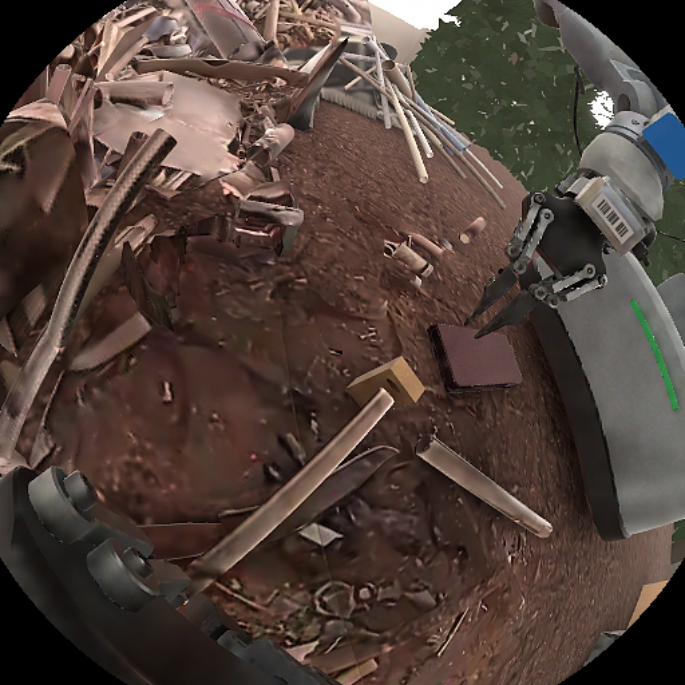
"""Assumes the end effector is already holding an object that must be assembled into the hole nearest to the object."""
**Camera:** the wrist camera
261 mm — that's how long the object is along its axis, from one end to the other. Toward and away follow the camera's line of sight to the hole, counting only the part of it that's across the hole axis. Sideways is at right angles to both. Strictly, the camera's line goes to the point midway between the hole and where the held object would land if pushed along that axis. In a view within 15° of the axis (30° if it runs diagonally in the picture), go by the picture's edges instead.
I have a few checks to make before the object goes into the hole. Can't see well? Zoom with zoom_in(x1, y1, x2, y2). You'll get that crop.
zoom_in(330, 340, 470, 480)
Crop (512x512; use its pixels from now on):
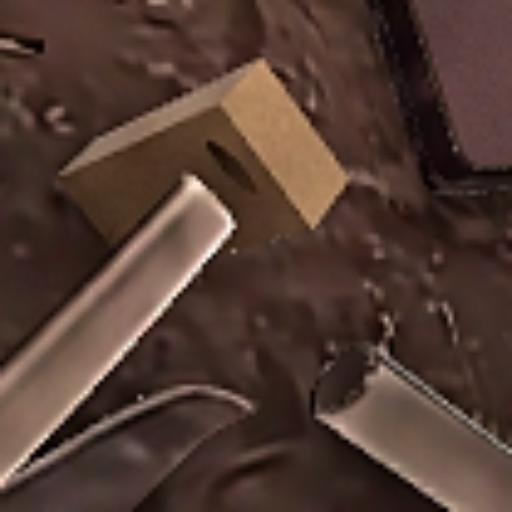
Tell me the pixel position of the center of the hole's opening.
(232, 167)
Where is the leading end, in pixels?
(210, 200)
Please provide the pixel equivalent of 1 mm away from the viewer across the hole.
3.3
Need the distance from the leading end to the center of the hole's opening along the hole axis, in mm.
10.3 mm
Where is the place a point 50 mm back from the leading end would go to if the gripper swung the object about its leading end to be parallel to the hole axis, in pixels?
(43, 383)
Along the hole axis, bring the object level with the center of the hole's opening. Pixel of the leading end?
(237, 168)
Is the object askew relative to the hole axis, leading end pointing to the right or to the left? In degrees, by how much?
Right, 1 degree
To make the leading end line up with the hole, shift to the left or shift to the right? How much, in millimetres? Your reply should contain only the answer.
Left, 1.1 mm
